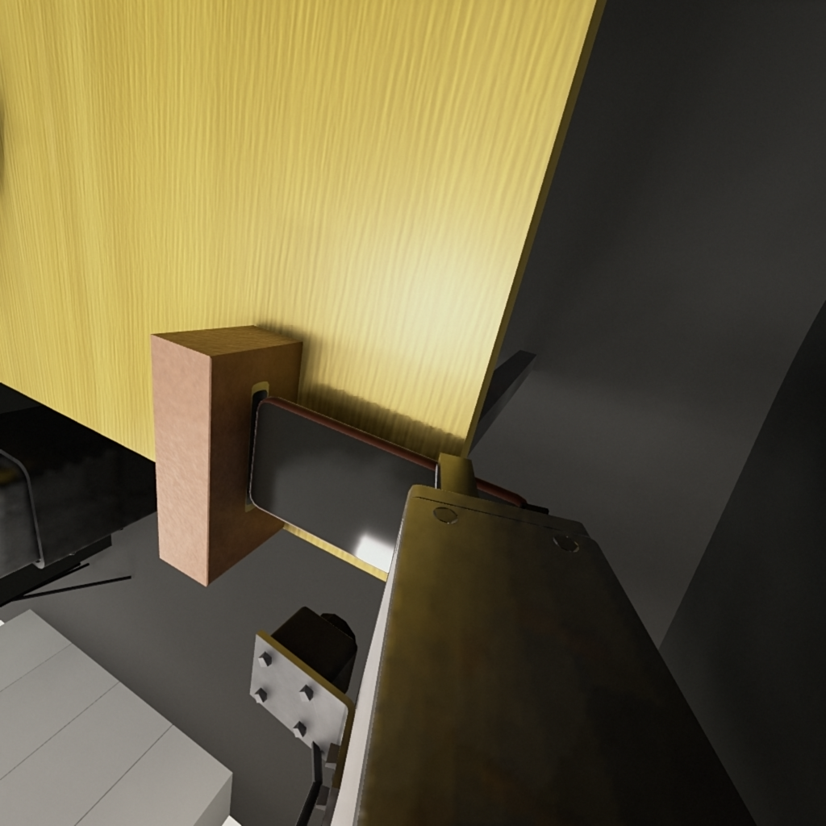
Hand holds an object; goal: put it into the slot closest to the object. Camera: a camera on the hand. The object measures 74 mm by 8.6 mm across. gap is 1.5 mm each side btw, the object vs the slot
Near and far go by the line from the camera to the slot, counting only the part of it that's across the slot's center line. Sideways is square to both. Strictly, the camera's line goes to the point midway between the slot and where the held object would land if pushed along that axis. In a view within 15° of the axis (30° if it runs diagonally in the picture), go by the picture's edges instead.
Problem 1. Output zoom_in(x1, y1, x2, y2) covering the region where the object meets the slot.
zoom_in(170, 340, 440, 610)
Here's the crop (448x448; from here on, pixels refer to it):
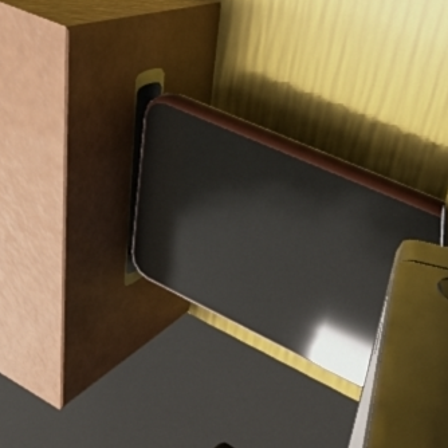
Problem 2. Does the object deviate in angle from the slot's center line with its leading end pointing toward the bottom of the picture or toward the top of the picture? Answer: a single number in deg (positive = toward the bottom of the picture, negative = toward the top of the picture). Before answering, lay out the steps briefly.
Leading end at (144, 181)
50 mm back along its center line: (261, 235)
If it were straight, that would be at (259, 234)
The difference has a component of 0.7 px toward the bottom of the picture
At about 3.07 px/mm, that's 0.7 / 3.07 = 0.2 mm
Its rear end leans asin(0.2 / 50) = 0° that way
Answer: 0
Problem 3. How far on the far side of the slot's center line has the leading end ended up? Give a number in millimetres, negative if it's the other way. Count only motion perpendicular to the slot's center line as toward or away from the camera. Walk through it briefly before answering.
Leading end at (144, 181), slot at (143, 181)
Gap along the axis ≈ 2.0 mm
Pushed straight in, it lands at (139, 179)
Its miss has a component of 4.4 px nearer to the camera
Scale that way ≈ 1.71 px/mm
Offset = 4.4 / 1.71 = 2.6 mm
Answer: -2.6
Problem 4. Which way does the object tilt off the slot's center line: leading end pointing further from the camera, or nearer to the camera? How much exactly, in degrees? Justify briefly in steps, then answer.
If it were straight, the object would be seen about 54° from end-on
It's seen about 56° from end-on
Its rear end leans 56 - 54 = 2° further from the camera, so its leading end points nearer to the camera
Answer: 2° nearer
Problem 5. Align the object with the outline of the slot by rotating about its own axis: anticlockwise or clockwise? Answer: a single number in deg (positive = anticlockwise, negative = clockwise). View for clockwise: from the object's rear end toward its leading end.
1
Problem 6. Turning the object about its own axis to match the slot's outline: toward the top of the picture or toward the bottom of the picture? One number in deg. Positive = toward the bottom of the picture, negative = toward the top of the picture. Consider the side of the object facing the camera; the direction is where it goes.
1
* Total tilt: 2°
